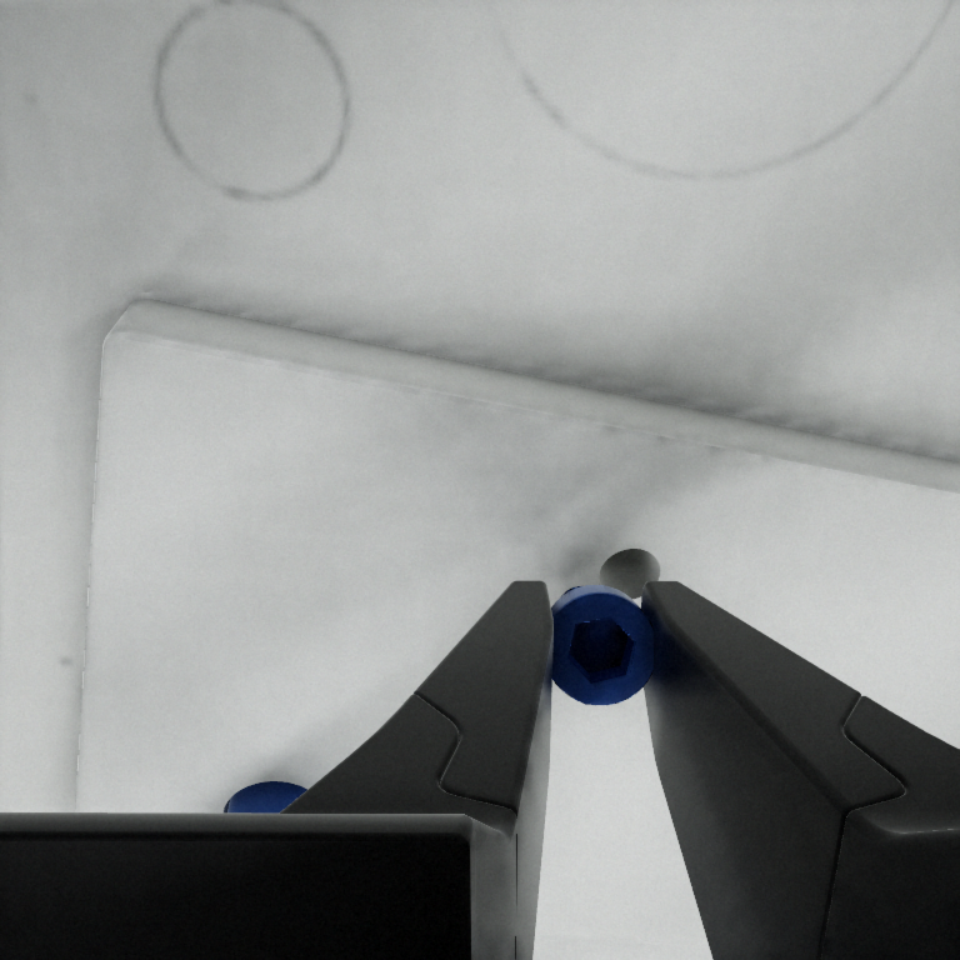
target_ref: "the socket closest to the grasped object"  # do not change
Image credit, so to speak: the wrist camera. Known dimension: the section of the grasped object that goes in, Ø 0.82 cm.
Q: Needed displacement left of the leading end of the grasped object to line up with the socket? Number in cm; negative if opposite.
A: -0.83
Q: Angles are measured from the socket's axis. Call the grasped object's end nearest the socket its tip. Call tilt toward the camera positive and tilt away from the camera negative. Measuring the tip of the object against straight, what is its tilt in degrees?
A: -30°
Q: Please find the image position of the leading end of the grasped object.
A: (582, 613)
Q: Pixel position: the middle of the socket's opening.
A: (629, 575)
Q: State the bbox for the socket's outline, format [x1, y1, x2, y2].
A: [599, 550, 659, 599]
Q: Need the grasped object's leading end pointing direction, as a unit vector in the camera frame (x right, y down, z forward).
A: [0.04, 0.01, 1.00]
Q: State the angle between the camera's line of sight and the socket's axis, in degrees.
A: 38 degrees
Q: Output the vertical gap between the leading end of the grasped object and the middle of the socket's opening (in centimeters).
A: 0.55 cm
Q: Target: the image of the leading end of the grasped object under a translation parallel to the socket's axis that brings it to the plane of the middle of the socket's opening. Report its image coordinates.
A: (575, 591)
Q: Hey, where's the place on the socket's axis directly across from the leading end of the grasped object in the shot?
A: (638, 597)
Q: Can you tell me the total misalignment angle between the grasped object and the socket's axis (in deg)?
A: 31 degrees
